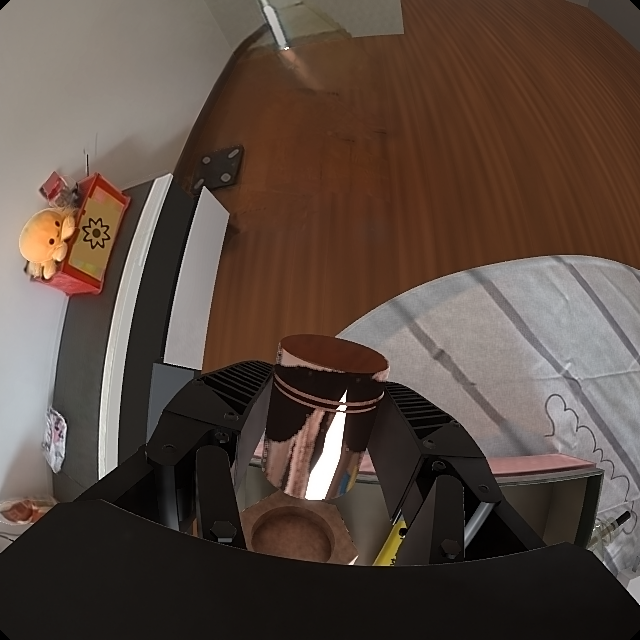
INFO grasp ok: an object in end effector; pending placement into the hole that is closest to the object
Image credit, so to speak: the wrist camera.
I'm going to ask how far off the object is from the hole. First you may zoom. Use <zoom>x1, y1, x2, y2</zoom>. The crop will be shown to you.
<zoom>90, 260, 470, 640</zoom>
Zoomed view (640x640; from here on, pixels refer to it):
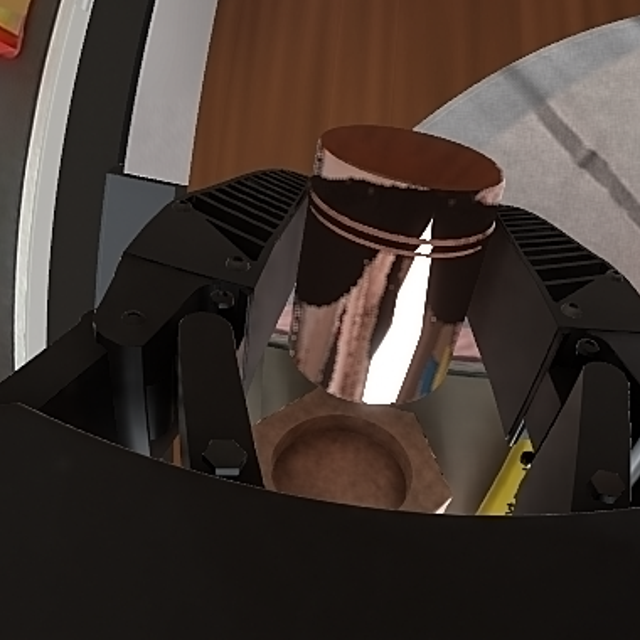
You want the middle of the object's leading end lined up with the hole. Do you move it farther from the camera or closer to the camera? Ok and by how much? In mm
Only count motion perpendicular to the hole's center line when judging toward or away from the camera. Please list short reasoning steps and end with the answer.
Leading end at [368, 351], hole at [342, 468]
Gap along the axis ≈ 53.2 mm
Pushed straight in, it lands at [348, 452]
Its miss has a component of 17.3 px farther from the camera
Scale that way ≈ 2.43 px/mm
Offset = 17.3 / 2.43 = 7.1 mm
So: Closer, 7.1 mm
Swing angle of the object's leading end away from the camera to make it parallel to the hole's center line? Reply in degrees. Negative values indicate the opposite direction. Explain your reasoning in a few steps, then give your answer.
If it were straight, the object would be seen about 43° from end-on
It's seen about 52° from end-on
Its rear end leans 52 - 43 = 9° farther from the camera, so its leading end points closer to the camera
So: 9
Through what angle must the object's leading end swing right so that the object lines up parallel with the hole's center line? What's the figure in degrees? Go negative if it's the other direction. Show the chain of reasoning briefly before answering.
Leading end at [368, 351]
50 mm back along its center line: [407, 180]
If it were straight, that would be at [398, 192]
The difference has a component of 7.0 px right
At about 4.54 px/mm, that's 7.0 / 4.54 = 1.5 mm
Its rear end leans asin(1.5 / 50) = 2° that way, so its leading end points left
So: 2
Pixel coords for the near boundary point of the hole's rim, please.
[329, 527]
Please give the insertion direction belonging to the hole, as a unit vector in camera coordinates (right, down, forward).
[-0.15, 0.93, 0.33]
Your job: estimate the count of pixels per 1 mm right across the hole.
3.1
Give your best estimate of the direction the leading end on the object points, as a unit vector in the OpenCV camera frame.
[-0.19, 0.96, 0.19]
